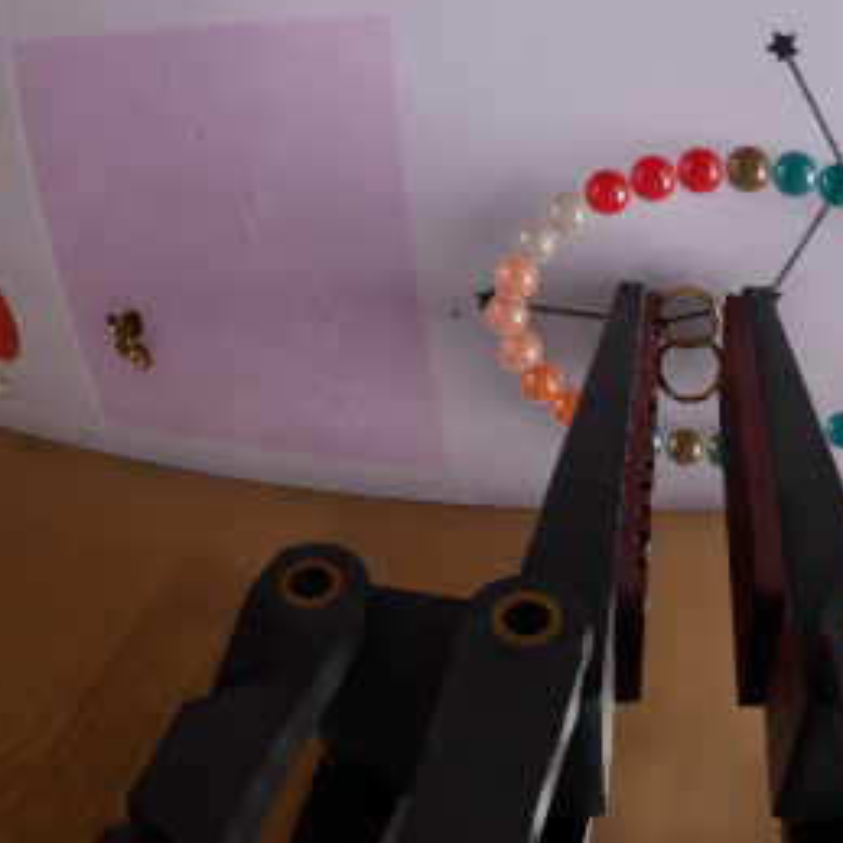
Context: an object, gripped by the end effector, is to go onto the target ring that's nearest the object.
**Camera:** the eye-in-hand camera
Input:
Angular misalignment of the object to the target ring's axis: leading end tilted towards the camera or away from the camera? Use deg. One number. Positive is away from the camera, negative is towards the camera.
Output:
22

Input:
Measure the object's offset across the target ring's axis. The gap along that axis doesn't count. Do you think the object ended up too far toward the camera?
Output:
No

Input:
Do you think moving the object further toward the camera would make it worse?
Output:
No

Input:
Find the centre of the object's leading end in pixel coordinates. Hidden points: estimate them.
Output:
[687, 367]

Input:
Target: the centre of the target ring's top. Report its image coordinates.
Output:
[687, 322]

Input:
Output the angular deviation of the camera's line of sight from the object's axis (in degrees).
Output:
11

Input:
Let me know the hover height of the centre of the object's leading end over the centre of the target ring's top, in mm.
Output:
4.9

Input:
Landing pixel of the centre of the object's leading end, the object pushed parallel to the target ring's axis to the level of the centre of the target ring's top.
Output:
[687, 353]
